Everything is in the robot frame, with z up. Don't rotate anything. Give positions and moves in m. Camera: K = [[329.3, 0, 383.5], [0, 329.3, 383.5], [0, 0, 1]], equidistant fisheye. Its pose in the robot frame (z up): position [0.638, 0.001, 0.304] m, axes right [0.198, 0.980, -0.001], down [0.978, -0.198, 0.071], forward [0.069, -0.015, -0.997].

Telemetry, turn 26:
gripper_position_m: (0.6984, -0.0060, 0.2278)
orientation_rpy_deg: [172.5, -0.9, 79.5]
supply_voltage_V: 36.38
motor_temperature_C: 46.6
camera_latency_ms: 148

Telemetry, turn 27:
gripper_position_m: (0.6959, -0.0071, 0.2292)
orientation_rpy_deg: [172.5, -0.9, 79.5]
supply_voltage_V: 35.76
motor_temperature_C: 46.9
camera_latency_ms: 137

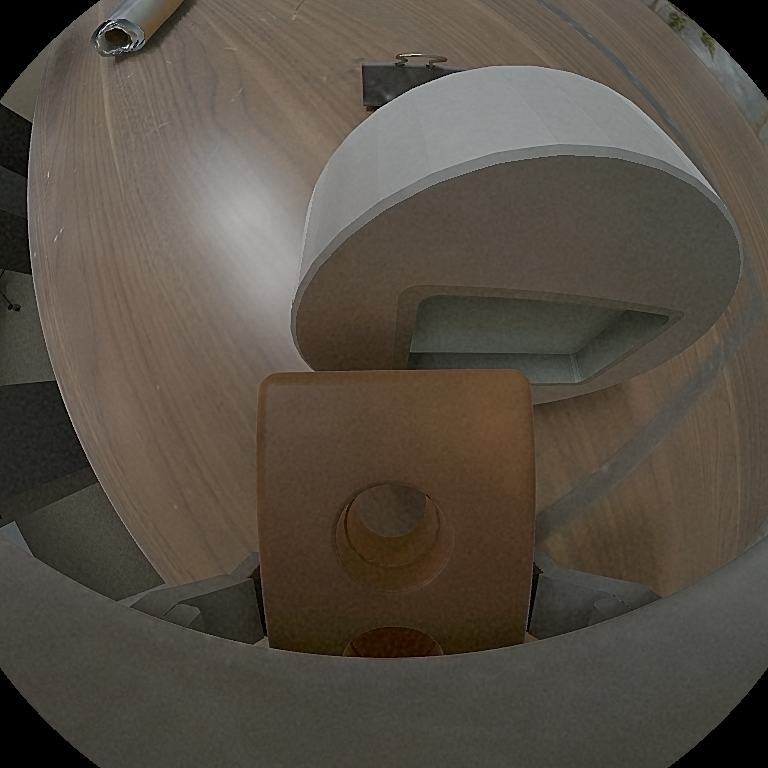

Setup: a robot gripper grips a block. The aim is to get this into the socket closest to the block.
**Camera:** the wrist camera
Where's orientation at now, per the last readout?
[172.5, -0.9, 79.5]

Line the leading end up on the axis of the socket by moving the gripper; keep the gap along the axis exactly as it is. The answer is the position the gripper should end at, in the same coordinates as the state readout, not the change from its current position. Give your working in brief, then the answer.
Now at (0.6959, -0.0071, 0.2292)
Move by (0.0026, 0.0326, 0.0079)
x: 0.6959 + 0.0026 = 0.6985
y: -0.0071 + 0.0326 = 0.0255
z: 0.2292 + 0.0079 = 0.2371
So: (0.6985, 0.0255, 0.2371)
